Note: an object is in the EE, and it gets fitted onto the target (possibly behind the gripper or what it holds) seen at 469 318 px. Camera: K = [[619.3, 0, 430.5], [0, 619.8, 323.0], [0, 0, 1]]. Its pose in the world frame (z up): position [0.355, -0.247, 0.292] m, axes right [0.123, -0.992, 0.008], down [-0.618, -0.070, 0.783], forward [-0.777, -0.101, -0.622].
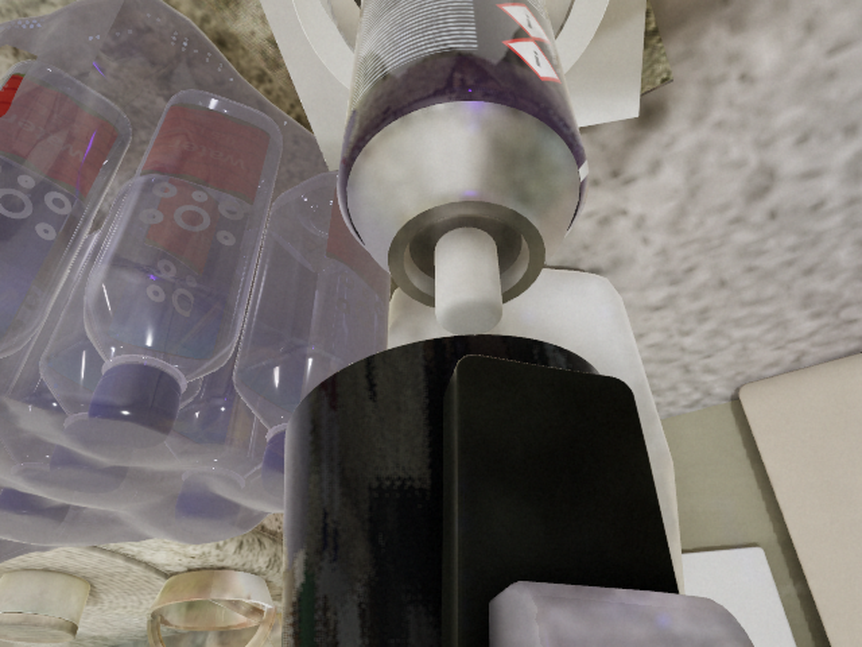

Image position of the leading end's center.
(449, 434)
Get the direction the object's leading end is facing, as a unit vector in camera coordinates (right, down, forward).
[-0.12, -0.77, 0.63]
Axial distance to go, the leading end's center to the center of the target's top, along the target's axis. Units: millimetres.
20 mm
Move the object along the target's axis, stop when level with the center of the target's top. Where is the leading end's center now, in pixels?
(446, 335)
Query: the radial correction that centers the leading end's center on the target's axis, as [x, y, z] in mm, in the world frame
[5.2, -3.4, 0.0]
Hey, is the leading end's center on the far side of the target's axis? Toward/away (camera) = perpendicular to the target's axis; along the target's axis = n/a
yes
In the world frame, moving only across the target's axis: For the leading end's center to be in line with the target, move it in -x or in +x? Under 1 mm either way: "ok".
+x
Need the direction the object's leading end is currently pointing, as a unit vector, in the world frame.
[-0.03, 0.11, -0.99]
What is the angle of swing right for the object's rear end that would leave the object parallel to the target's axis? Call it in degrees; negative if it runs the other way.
-7
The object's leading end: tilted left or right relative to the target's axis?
left
